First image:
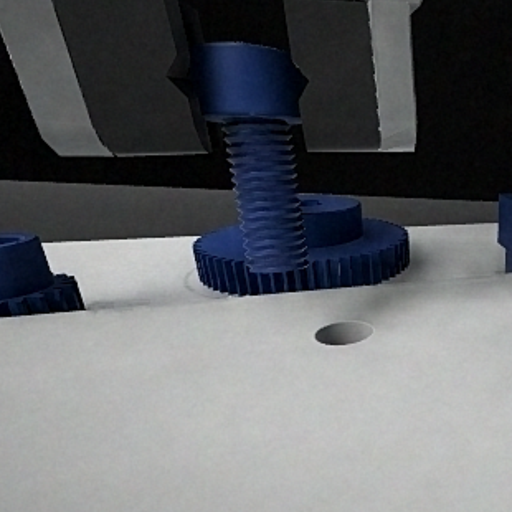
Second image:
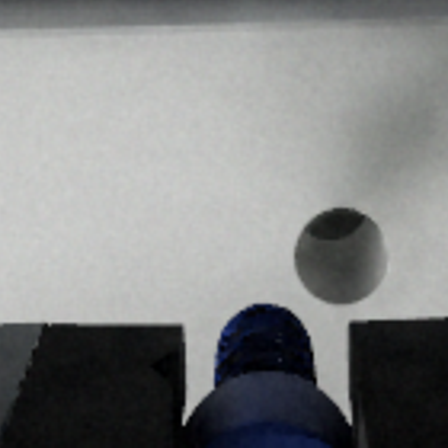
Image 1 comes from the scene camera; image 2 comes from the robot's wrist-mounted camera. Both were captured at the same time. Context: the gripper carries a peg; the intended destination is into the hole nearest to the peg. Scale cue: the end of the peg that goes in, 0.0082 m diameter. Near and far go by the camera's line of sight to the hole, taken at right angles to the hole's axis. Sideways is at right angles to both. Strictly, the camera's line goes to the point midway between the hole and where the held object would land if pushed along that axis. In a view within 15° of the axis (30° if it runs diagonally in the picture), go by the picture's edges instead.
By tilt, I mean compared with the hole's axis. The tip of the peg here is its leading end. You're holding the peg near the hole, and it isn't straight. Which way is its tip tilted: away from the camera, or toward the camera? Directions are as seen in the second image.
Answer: away
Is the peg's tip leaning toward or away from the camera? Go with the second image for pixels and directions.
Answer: It's leaning away from the camera.
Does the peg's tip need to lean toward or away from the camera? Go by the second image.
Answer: It needs to lean toward the camera.
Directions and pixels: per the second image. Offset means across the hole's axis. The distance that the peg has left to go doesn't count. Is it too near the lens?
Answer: No
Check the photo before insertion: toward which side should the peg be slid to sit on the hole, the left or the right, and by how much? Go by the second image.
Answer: The right, 8.2 mm
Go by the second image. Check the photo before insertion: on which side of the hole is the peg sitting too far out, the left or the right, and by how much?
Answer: The left, 8.2 mm
